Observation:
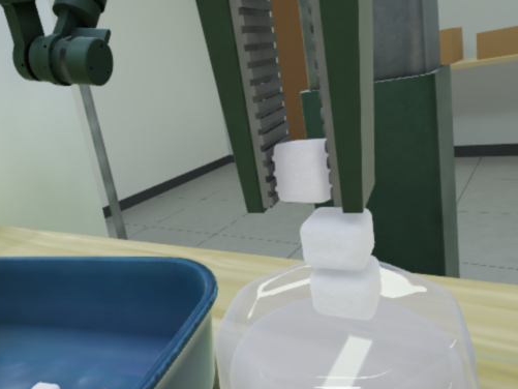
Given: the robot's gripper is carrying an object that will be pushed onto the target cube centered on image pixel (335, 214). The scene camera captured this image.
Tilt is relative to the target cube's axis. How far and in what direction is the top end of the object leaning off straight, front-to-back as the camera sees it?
6° away from the camera

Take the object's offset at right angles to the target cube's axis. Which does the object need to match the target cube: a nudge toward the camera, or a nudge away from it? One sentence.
It needs a nudge toward the camera.

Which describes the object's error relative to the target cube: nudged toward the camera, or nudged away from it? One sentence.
It's nudged away from the camera.

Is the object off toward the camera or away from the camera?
away from the camera

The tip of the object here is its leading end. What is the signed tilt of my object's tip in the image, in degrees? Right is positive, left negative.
-2°

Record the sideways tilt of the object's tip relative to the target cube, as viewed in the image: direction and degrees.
Left, 2°

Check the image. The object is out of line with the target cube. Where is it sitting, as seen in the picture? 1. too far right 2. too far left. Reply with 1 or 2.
2

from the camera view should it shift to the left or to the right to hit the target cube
to the right

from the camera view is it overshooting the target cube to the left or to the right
to the left
